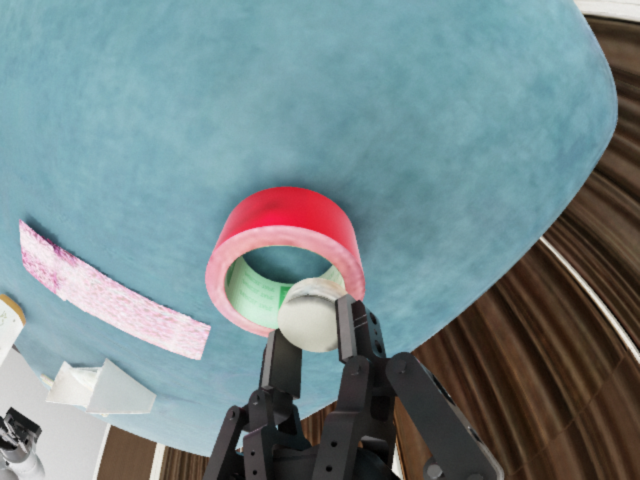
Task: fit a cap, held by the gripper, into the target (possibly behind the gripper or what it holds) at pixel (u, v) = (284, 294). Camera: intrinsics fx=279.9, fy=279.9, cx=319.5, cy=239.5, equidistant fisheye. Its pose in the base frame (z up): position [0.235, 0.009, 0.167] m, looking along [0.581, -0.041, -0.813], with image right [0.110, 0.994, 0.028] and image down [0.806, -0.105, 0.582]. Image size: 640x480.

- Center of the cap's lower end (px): (319, 307)
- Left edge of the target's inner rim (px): (224, 291)
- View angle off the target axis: 47 degrees
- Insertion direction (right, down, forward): [-0.03, -0.58, 0.81]
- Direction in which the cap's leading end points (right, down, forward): [0.17, -0.37, 0.91]
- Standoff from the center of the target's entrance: 10.1 mm
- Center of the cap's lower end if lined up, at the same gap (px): (283, 307)
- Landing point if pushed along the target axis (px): (318, 294)

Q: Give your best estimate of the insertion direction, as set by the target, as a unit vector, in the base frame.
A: [0.00, 0.00, -1.00]

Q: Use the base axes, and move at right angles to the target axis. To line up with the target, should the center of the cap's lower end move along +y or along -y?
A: -y

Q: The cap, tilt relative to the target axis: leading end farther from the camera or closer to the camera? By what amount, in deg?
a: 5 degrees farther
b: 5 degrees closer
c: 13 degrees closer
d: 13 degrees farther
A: d

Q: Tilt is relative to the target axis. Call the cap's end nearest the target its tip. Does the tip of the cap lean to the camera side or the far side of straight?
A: It leans to the far side, by 13°.

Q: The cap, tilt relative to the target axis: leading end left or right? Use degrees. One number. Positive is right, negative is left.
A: 12

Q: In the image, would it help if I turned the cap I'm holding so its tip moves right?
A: No

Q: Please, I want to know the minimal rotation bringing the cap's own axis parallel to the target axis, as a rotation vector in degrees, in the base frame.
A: [-10, 14, 0]

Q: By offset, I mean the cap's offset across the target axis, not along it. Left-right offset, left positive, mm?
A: -21.2 mm
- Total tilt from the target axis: 17 degrees
